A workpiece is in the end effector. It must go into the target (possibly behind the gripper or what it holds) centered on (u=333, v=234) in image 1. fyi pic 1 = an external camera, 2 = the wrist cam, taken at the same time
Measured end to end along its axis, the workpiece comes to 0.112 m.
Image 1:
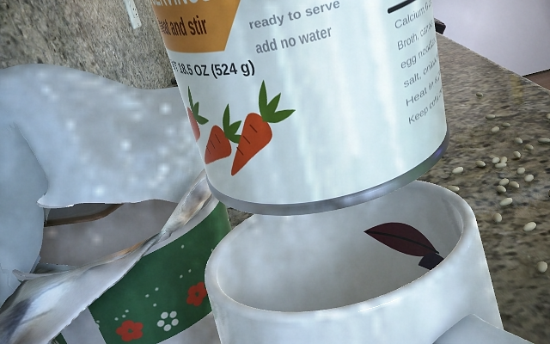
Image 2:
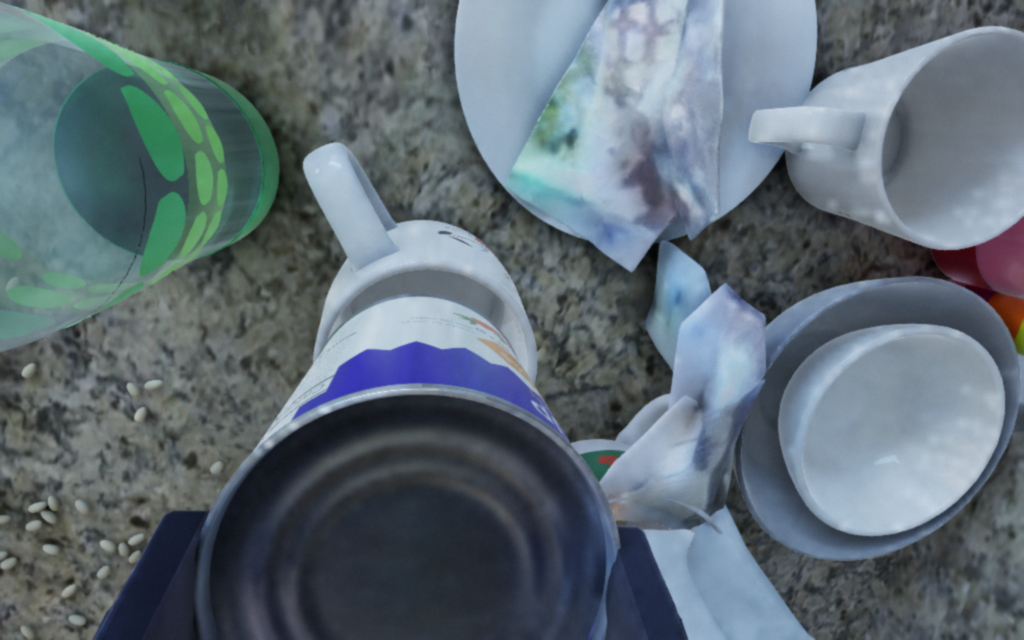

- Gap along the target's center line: 28.3 mm
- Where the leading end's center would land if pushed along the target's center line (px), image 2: (418, 370)
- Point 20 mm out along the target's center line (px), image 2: (429, 389)
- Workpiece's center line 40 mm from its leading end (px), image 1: (296, 24)
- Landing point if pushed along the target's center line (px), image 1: (344, 230)
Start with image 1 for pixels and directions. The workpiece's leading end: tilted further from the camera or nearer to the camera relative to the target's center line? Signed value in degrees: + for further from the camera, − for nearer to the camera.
6
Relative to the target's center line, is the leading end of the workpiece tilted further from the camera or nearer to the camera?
Further
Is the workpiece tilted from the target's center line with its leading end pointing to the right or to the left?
Left
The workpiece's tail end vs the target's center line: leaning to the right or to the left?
Right
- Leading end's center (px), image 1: (324, 151)
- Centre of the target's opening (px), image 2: (428, 370)
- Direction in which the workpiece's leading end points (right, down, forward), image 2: [-0.14, -0.18, 0.97]
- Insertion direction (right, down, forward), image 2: [-0.16, -0.28, 0.95]
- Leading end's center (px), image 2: (419, 398)
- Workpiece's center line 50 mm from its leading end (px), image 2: (418, 454)
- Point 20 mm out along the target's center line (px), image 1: (318, 178)
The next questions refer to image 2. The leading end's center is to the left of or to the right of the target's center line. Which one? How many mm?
Left, 3.9 mm
